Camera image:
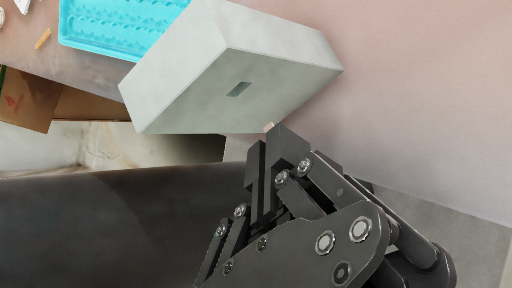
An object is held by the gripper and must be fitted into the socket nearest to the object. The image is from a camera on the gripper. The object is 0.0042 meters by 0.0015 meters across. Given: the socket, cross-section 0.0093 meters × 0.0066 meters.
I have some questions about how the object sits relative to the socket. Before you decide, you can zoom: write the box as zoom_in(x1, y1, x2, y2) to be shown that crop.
zoom_in(220, 40, 320, 140)
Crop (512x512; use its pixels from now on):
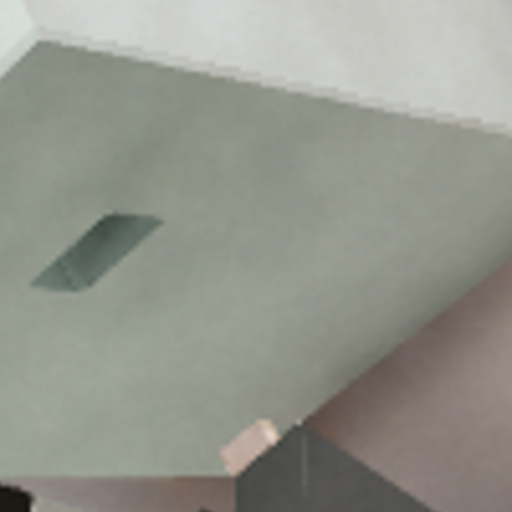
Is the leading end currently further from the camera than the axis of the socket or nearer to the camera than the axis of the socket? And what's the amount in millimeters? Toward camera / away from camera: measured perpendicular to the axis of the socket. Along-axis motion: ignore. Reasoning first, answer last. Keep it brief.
Leading end at (242, 436), socket at (96, 253)
Gap along the axis ≈ 15.2 mm
Pushed straight in, it lands at (155, 263)
Its miss has a component of 36.0 px further from the camera
Scale that way ≈ 5.58 px/mm
Offset = 36.0 / 5.58 = 6.5 mm
Final answer: 6.5 mm further
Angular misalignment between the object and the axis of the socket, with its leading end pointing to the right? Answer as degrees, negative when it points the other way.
-7
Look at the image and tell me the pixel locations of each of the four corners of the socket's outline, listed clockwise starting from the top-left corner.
(25, 287), (109, 211), (167, 219), (84, 292)
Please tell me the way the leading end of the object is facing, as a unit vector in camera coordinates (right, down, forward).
[-0.55, -0.82, 0.16]
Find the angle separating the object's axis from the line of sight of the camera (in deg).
80
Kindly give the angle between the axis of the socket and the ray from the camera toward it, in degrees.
66
